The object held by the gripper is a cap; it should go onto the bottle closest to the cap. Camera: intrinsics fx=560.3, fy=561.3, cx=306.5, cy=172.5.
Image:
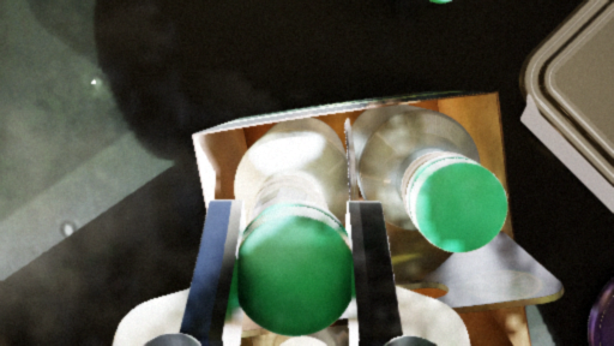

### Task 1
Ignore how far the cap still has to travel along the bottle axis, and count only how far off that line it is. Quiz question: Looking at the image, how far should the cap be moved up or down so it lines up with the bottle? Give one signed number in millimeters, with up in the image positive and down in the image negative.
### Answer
-2.6 mm
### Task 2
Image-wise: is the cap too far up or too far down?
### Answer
Too far up
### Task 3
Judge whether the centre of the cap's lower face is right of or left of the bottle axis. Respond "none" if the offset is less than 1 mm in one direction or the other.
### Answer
Right
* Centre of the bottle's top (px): (284, 232)
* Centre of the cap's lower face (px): (295, 253)
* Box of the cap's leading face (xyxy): [241, 199, 350, 305]
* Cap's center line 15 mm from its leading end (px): (294, 274)
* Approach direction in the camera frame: [0.02, -0.16, 0.99]
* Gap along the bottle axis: 28.3 mm
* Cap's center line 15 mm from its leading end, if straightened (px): (292, 275)
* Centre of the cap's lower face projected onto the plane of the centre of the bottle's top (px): (300, 223)
